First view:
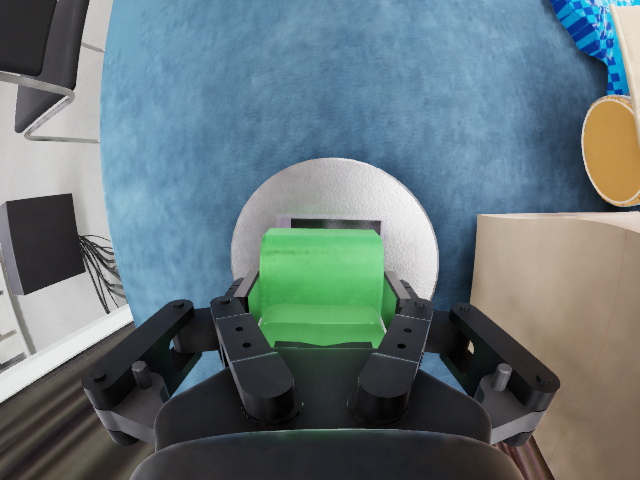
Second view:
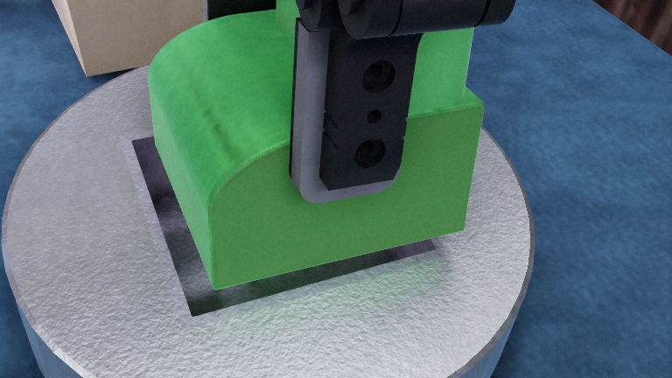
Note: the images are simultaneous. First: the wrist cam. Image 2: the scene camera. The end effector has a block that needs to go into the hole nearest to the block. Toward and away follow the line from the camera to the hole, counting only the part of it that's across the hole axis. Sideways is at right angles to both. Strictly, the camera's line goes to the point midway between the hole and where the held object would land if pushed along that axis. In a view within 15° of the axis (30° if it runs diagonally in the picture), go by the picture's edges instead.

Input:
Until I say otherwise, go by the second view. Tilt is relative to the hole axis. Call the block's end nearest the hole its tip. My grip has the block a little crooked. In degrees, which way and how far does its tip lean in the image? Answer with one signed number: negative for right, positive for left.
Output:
-2°
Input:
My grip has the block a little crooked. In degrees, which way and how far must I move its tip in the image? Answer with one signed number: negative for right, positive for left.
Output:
2°
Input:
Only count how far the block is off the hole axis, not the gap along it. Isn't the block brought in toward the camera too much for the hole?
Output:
Yes
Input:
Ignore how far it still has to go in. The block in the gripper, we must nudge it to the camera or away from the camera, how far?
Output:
Away from the camera, 2.9 mm.
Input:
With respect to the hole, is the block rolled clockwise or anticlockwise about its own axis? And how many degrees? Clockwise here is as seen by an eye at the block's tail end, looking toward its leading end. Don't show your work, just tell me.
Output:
Clockwise, 1°
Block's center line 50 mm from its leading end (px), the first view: x=321, y=315
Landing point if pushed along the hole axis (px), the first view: x=322, y=275
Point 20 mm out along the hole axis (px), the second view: x=279, y=135
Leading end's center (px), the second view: x=299, y=185
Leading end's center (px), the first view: x=320, y=278
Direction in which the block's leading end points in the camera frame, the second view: [-0.04, 0.81, 0.58]
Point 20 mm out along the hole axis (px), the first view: x=325, y=279
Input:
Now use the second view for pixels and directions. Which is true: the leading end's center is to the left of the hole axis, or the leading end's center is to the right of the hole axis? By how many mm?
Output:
Right, 5.9 mm
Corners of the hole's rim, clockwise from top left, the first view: x=280, y=218, x=382, y=220, x=377, y=317, x=283, y=310
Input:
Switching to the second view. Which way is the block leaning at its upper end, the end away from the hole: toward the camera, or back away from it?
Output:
Back away from it
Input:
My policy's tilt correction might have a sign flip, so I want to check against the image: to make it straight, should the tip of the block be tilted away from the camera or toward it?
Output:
The tip should be tilted away from the camera.
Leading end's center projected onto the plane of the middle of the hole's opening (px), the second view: x=298, y=201
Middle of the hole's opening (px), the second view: x=276, y=192
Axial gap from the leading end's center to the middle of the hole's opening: 5.8 mm
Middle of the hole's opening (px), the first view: x=330, y=269
